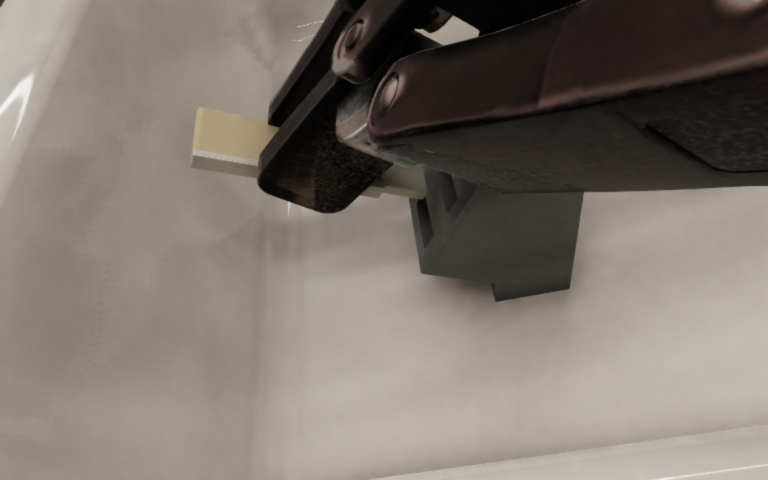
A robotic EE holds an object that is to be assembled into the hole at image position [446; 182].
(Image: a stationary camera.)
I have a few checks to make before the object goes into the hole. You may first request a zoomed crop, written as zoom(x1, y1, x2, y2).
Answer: zoom(210, 20, 510, 320)
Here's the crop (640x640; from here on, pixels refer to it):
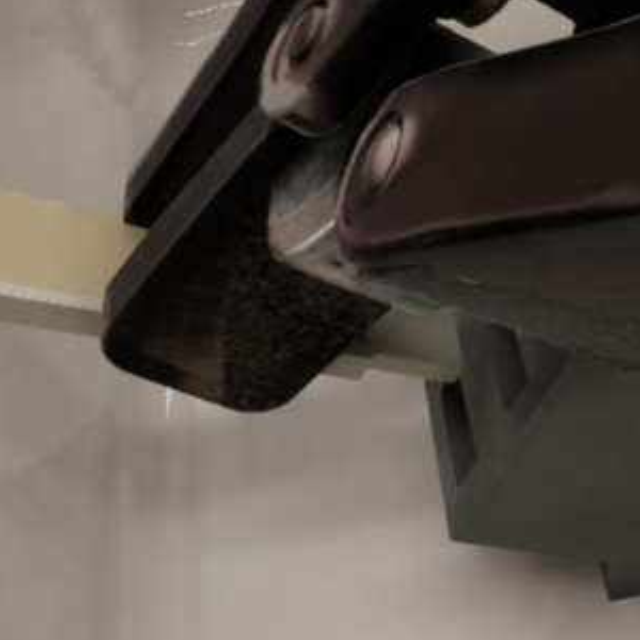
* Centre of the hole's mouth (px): [504, 346]
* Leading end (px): [453, 336]
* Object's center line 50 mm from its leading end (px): [21, 258]
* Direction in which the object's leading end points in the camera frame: [0.93, 0.13, 0.35]
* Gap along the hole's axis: 4.5 mm
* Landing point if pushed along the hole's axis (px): [487, 343]
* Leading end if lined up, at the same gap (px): [469, 339]
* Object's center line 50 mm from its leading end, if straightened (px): [21, 253]

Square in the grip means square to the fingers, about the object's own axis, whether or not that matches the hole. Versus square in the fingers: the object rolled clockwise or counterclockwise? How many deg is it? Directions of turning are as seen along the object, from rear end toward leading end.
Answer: Clockwise, 0.5°

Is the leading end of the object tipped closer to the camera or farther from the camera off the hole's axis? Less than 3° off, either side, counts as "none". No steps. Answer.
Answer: none

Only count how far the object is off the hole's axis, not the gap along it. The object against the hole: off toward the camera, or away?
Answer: away

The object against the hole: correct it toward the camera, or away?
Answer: toward the camera
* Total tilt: 2.3°
